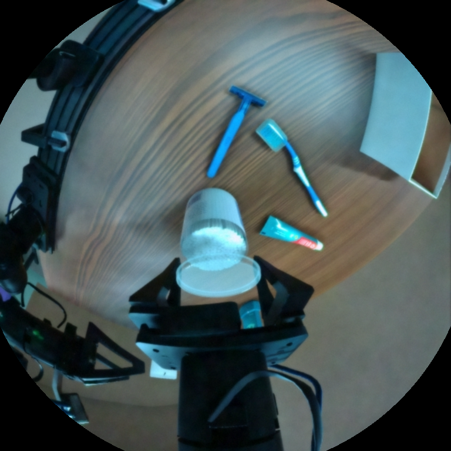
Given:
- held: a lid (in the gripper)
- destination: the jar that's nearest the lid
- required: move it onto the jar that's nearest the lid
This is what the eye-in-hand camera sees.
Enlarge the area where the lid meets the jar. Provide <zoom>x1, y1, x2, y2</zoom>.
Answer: <zoom>170, 180, 290, 300</zoom>
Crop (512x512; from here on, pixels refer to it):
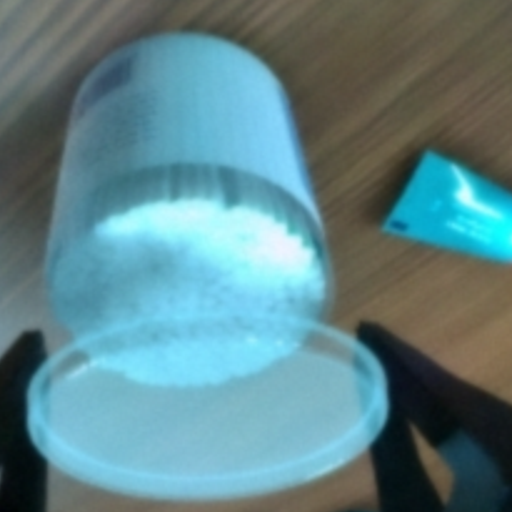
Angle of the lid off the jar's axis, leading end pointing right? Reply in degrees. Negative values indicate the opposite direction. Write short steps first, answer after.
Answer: Leading end at [207, 412]
10 mm back along its center line: [210, 452]
If it were straight, that would be at [210, 450]
The difference has a component of 0.5 px left
At about 4.6 px/mm, that's 0.5 / 4.6 = 0.1 mm
Its back end leans asin(0.1 / 10) = 1° that way, so its leading end points right
Answer: 1
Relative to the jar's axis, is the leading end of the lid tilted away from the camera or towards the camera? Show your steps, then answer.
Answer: Leading end at [207, 412]
10 mm back along its center line: [210, 452]
If it were straight, that would be at [210, 450]
The difference has a component of 2.5 px away from the camera
At about 2.32 px/mm, that's 2.5 / 2.32 = 1.1 mm
Its back end leans asin(1.1 / 10) = 6° that way, so its leading end points towards the camera
Answer: towards
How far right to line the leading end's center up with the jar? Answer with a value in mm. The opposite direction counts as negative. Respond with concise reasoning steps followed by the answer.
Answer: Leading end at [207, 412], jar at [189, 307]
Gap along the axis ≈ 32.1 mm
Pushed straight on, it lands at [200, 307]
Its miss has a component of 11.5 px right
Scale that way ≈ 3.92 px/mm
Offset = 11.5 / 3.92 = 2.9 mm
Answer: -2.9
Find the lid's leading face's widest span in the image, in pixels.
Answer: 357
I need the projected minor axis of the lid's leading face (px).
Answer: 171
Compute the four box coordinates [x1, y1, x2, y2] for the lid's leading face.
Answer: [28, 308, 385, 480]
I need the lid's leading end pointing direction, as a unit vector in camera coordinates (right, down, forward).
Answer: [-0.07, -0.71, 0.70]
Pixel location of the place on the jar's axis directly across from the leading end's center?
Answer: [194, 412]
